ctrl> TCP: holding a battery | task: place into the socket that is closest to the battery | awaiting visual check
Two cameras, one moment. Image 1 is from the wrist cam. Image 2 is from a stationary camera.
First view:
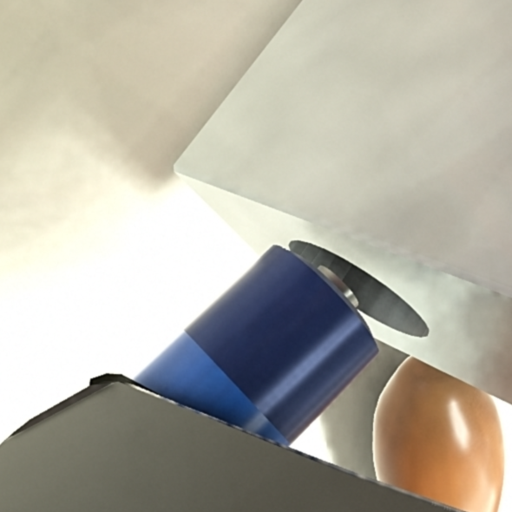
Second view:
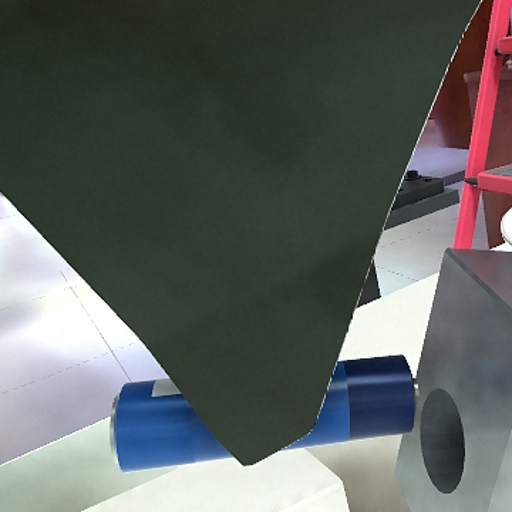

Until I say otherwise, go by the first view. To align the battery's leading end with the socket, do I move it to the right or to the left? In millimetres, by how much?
right, 1.8 mm

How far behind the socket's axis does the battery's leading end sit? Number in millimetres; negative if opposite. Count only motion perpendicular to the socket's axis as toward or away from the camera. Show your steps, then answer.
The first view: leading end at (338, 285), socket at (356, 289)
The second view: leading end at (415, 391), socket at (440, 439)
Let g be the gap along the axis, d the offset away from the first view's camera, and s the offset to the right in the first view
s ≈ -1.8 mm
In the first view it looks 0.6 mm out along the axis: 0.98 g + 0.22 d = 0.6
In the second view it looks -8.8 mm across the axis (down is positive): 0.99 d - 0.17 s = -8.8
Solving: g = 2.7 mm, d = -9.2 mm
So: -9.2

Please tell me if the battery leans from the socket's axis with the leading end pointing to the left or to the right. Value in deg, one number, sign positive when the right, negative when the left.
12
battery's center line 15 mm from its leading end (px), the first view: (222, 400)
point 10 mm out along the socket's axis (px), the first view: (305, 368)
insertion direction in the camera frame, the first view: [0.55, -0.79, 0.27]
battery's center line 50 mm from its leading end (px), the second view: (120, 427)
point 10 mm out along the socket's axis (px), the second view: (388, 444)
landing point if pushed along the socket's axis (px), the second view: (428, 391)
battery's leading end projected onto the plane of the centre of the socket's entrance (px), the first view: (353, 262)

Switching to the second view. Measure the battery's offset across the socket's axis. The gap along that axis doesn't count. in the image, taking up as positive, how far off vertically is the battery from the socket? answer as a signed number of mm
+8.6 mm

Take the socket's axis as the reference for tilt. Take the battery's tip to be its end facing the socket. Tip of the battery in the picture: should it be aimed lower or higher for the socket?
lower
